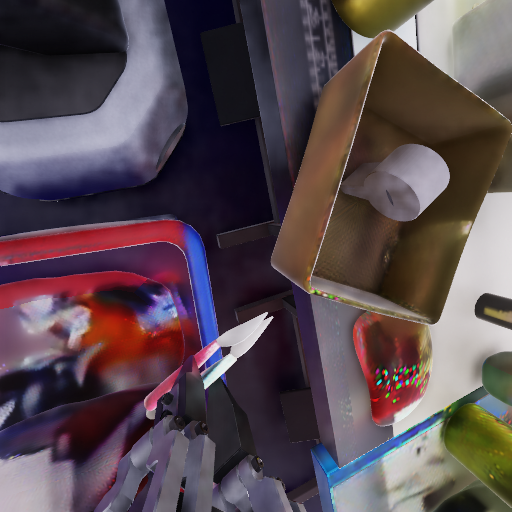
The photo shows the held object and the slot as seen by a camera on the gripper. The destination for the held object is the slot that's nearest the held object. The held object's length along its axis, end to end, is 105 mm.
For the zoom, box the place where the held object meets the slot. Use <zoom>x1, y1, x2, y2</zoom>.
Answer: <zoom>160, 140, 430, 410</zoom>
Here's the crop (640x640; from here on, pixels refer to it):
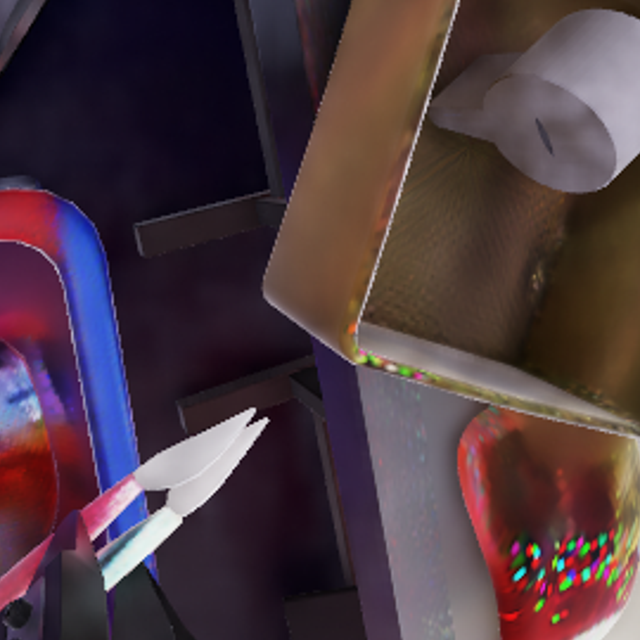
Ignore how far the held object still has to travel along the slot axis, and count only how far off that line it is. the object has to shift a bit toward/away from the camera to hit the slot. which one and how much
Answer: toward, 4.6 mm
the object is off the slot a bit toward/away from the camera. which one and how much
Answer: away, 4.6 mm
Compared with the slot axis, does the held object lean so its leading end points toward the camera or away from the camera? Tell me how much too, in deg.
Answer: Toward, 15°
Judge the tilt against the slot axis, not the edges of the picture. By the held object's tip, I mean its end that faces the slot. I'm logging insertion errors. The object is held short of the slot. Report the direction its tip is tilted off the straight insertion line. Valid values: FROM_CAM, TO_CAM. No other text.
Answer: TO_CAM
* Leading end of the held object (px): [261, 413]
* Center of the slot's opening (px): [544, 137]
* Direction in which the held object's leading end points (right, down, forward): [0.74, -0.66, -0.13]
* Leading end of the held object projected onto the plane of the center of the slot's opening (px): [535, 143]
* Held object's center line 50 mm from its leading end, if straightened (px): [115, 558]
